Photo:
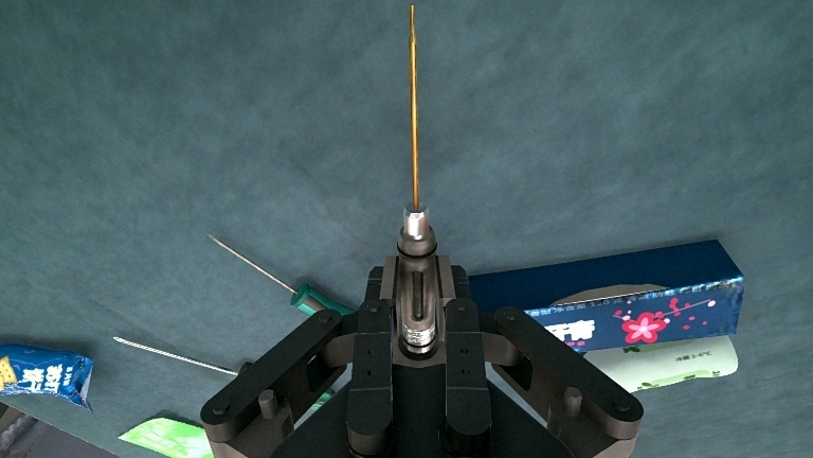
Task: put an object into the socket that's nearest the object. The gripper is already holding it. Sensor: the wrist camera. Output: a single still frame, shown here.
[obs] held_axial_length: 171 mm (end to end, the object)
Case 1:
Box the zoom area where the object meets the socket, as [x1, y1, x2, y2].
[340, 280, 460, 400]
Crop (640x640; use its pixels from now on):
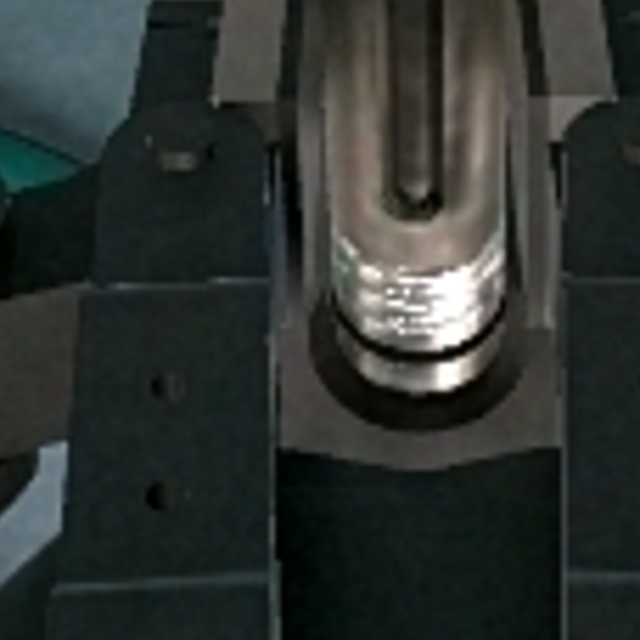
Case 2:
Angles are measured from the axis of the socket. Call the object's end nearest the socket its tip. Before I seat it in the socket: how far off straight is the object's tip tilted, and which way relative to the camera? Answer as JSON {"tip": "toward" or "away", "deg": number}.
{"tip": "toward", "deg": 3.1}
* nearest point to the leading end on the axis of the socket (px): [419, 327]
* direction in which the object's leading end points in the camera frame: [0.03, 0.80, 0.60]
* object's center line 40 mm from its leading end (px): [414, 56]
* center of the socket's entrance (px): [419, 333]
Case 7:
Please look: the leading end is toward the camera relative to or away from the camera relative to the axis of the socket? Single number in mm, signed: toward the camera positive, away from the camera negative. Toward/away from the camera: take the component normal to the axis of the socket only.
1
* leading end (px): [420, 332]
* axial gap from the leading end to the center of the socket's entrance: 1 mm
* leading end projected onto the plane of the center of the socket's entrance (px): [420, 338]
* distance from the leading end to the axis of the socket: 1 mm
